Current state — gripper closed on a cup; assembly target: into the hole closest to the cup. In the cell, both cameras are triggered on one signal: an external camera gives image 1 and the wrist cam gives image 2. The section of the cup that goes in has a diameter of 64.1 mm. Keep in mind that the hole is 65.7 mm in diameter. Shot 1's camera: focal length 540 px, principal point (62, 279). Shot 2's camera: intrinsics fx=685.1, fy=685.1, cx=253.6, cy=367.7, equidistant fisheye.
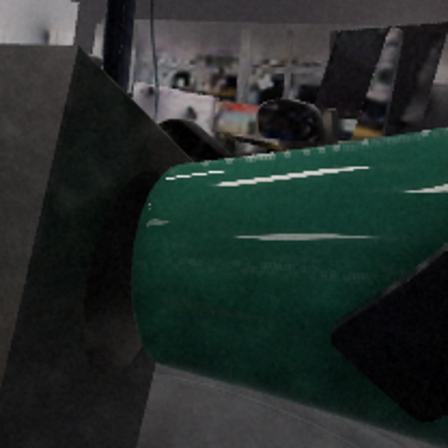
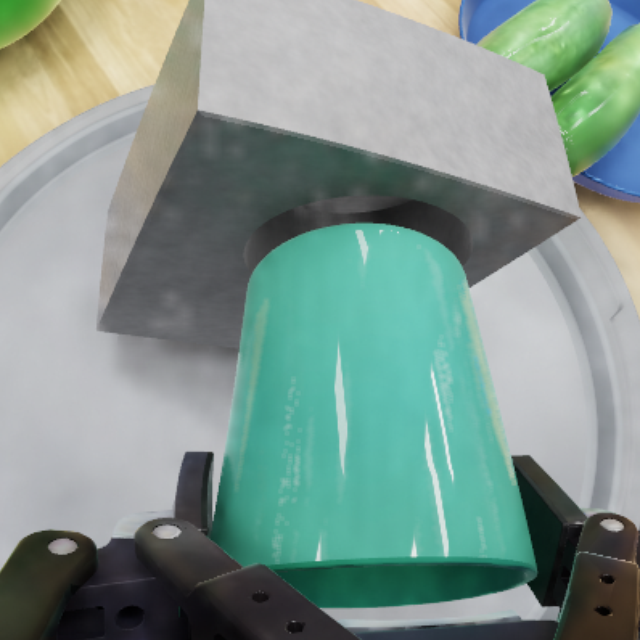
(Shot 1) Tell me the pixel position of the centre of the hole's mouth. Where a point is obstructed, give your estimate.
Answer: (134, 276)
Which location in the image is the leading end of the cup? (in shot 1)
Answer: (167, 263)
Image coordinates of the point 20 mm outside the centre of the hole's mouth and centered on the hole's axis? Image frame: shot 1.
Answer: (195, 290)
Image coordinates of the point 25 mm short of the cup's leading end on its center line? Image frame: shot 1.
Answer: (253, 271)
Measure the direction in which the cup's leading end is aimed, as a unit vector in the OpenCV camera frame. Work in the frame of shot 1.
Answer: [-0.84, -0.10, 0.54]
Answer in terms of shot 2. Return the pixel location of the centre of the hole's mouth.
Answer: (358, 256)
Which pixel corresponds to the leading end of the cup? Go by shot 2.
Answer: (358, 280)
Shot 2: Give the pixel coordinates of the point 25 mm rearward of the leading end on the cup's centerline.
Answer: (362, 364)
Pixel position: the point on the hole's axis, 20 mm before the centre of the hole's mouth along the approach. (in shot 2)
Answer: (362, 321)
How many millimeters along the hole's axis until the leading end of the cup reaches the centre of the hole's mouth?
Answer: 11 mm
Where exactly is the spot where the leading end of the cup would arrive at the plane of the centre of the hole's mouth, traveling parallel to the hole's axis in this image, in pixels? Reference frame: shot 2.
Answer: (356, 244)
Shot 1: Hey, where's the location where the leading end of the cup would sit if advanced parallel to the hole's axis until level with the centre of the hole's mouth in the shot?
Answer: (134, 255)
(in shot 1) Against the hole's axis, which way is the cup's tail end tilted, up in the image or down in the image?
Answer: up
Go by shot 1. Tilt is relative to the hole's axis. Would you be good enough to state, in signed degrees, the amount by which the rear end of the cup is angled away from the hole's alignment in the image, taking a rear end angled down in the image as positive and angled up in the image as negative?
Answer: -6°
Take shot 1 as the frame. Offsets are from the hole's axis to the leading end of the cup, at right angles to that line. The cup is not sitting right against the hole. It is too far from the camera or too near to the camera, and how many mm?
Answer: Too near to the camera, by 4 mm.
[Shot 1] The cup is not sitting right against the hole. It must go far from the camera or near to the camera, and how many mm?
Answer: Far from the camera, by 4 mm.
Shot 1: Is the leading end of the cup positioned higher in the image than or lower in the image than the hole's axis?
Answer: higher
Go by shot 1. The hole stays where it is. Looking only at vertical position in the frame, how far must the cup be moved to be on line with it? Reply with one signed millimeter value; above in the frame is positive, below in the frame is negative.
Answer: -6 mm
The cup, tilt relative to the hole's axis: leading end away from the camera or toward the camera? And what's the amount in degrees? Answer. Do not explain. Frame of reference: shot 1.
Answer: 4° away
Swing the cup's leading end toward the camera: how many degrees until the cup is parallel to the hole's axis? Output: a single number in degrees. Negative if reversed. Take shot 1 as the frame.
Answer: 4
